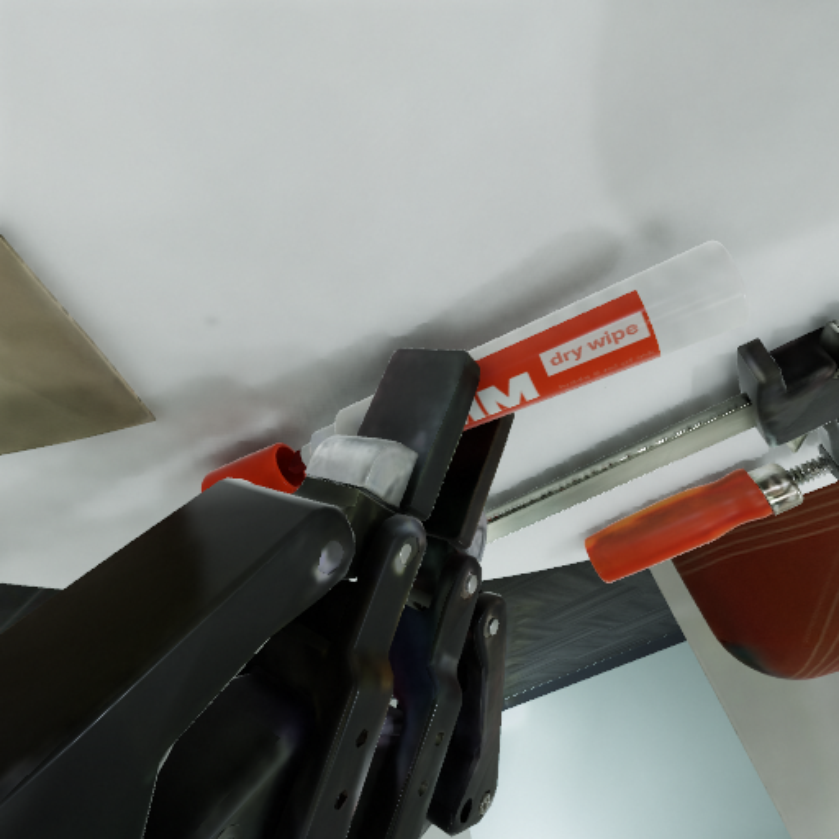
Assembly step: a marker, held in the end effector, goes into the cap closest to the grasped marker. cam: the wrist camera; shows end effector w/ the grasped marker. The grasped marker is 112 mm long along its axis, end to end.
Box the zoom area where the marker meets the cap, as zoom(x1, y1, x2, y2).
zoom(210, 400, 380, 570)
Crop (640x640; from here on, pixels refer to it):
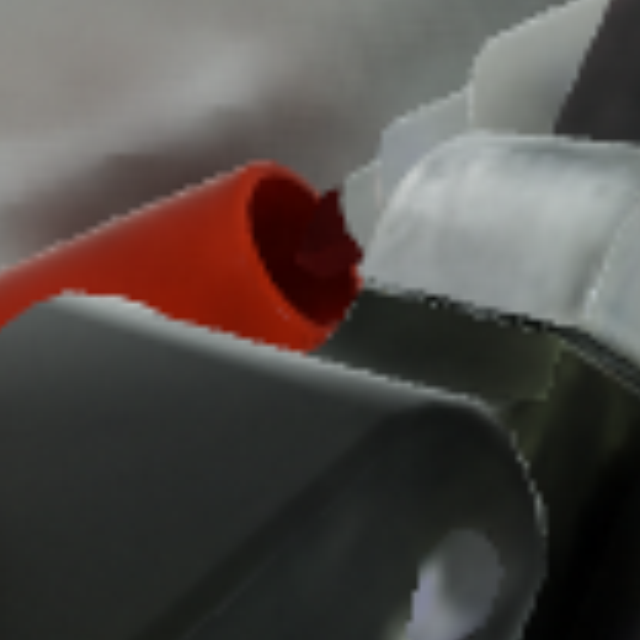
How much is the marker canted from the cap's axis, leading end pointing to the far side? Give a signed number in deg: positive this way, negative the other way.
6
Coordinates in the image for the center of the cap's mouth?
[303, 250]
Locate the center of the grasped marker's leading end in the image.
[309, 252]
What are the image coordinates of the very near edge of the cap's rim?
[264, 270]
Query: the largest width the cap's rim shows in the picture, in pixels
164
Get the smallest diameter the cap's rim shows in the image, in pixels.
83
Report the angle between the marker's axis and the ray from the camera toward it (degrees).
55
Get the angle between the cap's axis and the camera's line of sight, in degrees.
61
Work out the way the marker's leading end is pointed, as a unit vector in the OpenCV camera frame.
[-0.87, 0.36, 0.34]
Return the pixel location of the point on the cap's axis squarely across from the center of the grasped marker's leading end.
[308, 247]
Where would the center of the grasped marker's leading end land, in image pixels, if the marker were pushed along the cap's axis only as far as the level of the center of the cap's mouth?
[304, 255]
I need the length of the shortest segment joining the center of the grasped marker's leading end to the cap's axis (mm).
0.4
